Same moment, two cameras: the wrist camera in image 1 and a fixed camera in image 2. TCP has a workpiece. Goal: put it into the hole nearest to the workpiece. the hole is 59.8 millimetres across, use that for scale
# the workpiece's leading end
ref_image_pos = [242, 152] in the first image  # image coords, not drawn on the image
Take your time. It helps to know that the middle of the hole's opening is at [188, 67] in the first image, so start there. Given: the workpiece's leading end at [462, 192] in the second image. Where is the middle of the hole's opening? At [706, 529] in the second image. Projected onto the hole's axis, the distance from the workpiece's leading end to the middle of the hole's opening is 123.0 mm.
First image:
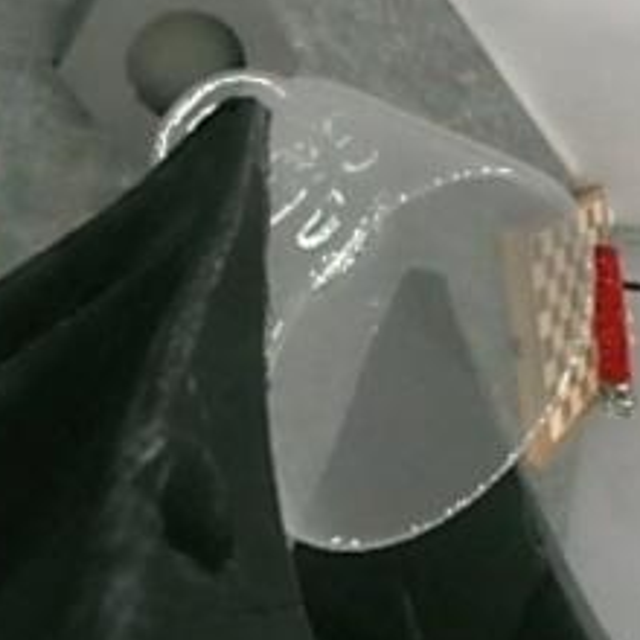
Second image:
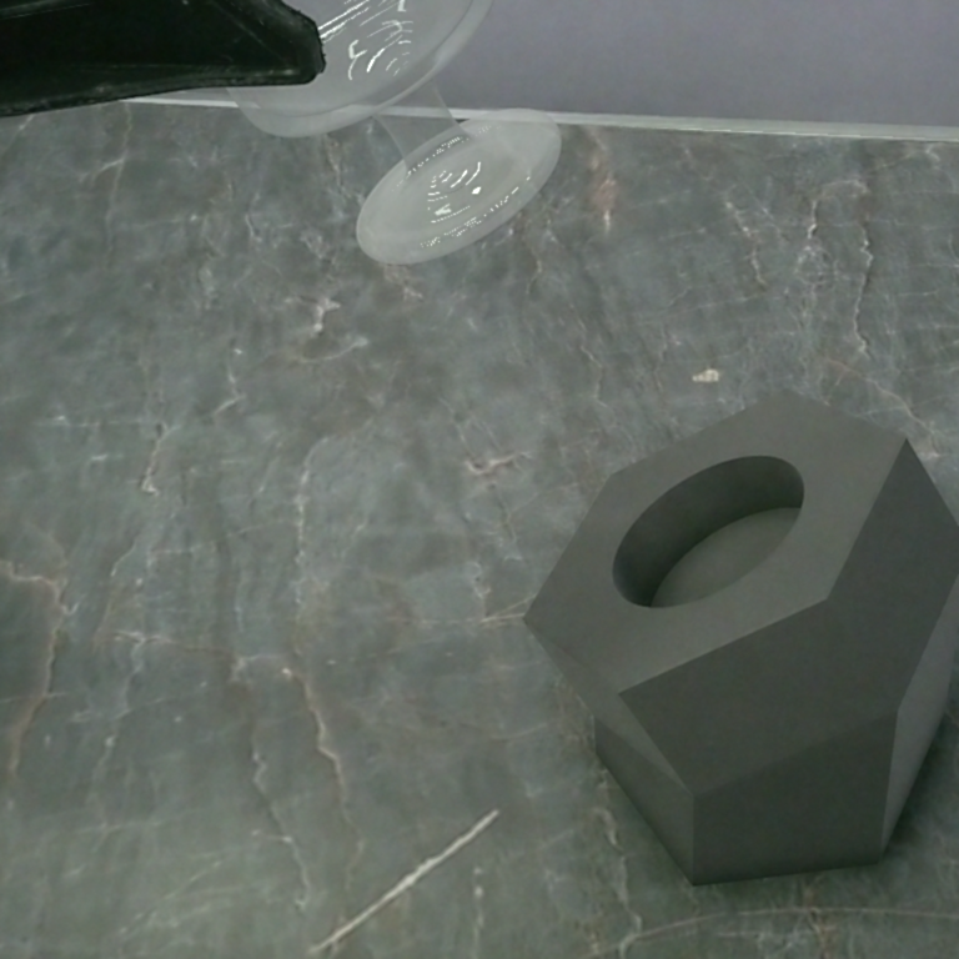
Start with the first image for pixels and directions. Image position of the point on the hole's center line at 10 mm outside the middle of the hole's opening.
[190, 71]

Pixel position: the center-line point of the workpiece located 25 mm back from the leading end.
[267, 177]

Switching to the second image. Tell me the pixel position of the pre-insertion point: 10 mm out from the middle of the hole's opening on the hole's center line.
[689, 503]

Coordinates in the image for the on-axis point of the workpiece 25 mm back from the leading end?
[412, 111]

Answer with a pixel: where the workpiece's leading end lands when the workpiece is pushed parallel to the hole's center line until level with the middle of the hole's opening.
[700, 545]

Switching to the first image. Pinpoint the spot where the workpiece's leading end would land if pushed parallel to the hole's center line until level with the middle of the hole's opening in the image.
[197, 76]

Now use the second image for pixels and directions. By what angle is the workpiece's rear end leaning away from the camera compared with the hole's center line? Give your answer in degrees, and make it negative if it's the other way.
-6

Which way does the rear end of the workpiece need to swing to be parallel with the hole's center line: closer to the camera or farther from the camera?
Farther

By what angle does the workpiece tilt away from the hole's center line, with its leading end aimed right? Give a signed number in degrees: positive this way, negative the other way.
-2

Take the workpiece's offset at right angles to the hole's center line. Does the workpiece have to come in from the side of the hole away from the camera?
No

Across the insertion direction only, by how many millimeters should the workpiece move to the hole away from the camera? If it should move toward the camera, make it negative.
+5.1 mm
